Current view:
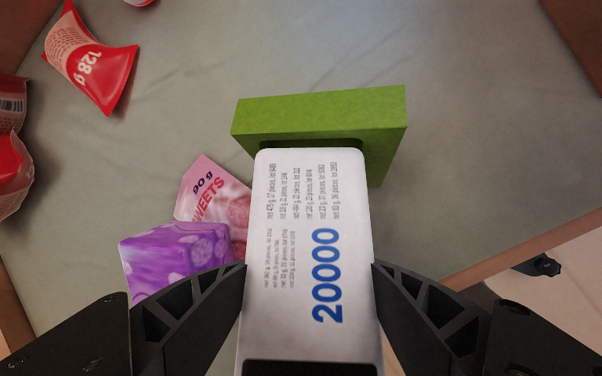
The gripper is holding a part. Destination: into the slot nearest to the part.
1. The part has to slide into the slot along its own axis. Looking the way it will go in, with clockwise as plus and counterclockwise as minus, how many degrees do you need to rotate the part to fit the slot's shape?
-9.8°
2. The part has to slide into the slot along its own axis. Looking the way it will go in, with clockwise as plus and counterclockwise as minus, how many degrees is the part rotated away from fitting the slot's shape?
+9.8°
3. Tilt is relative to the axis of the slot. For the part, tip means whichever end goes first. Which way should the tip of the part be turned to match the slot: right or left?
Right
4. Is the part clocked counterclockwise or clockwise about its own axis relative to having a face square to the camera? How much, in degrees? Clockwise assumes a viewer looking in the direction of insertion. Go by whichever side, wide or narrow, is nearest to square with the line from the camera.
0.5 degrees counterclockwise
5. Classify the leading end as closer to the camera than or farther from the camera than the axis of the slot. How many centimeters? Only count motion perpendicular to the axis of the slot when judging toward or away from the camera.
0.39 cm closer
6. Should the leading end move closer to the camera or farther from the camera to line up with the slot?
farther
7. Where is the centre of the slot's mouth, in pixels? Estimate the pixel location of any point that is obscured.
(310,151)
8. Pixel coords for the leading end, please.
(308,153)
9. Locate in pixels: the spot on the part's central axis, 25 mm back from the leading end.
(308,189)
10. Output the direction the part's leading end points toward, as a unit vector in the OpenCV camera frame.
[0.01, -0.95, 0.33]
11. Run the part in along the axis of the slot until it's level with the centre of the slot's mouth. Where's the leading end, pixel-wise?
(309,148)
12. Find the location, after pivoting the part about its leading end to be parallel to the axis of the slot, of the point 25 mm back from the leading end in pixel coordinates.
(305,189)
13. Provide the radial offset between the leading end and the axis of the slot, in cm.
0.40
